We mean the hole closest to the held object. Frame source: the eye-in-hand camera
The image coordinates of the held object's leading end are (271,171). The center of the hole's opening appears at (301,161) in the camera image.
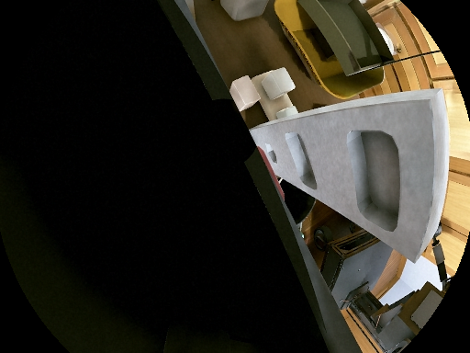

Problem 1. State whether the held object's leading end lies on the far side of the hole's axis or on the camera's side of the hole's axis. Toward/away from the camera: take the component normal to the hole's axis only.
Camera's side
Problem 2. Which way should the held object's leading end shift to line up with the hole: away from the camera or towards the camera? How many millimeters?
Away, 11 mm
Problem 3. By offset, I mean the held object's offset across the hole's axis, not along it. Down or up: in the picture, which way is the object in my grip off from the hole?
up
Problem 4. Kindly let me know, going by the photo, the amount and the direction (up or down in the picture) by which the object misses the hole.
Up, 3 mm
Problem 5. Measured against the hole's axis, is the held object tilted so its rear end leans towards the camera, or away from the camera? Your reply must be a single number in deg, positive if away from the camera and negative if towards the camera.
1
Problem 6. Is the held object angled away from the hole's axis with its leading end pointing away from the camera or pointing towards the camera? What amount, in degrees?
Towards, 1 deg
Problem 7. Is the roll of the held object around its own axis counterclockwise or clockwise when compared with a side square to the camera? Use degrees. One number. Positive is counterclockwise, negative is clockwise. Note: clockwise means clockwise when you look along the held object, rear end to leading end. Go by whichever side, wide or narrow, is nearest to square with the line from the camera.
-14
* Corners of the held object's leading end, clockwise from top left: (256,146), (262,145), (287,199), (278,192)
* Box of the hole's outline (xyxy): [285, 132, 317, 189]
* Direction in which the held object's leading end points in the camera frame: [0.88, -0.47, 0.01]
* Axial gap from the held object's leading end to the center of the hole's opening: 29 mm
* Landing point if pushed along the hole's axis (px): (304,155)
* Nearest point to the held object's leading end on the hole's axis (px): (270,177)
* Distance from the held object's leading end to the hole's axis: 11 mm
